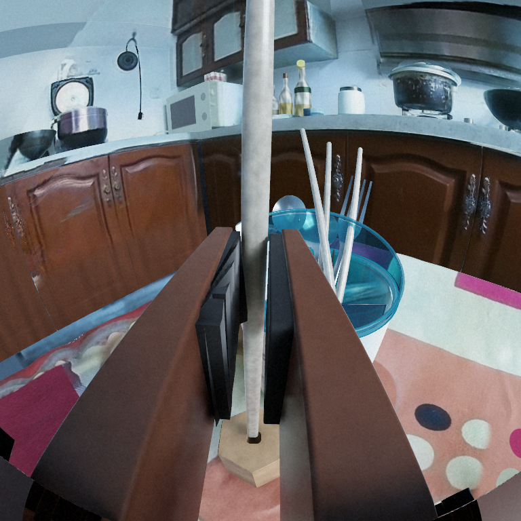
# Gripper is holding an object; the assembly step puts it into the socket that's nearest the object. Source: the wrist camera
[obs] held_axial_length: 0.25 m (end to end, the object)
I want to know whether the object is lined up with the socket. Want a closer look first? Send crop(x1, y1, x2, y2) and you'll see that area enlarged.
crop(200, 370, 300, 470)
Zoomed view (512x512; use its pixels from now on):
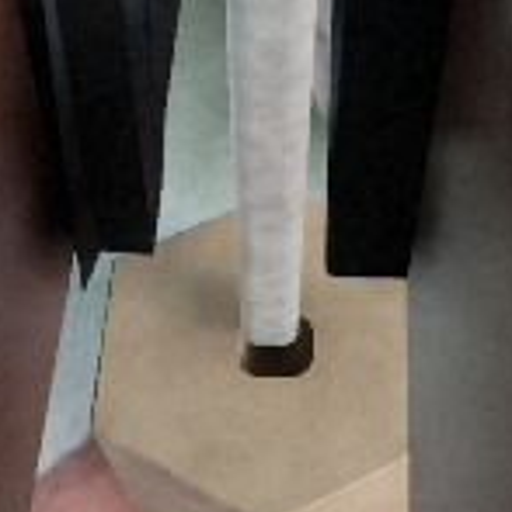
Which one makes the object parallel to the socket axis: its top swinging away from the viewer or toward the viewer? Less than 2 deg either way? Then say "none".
away
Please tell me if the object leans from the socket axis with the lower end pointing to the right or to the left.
left
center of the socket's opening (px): [275, 345]
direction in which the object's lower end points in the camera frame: [-0.03, 0.85, 0.52]
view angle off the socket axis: 25 deg
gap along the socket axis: 5.6 mm
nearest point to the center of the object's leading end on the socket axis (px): [272, 328]
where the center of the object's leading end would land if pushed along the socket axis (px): [272, 340]
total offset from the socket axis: 0.9 mm
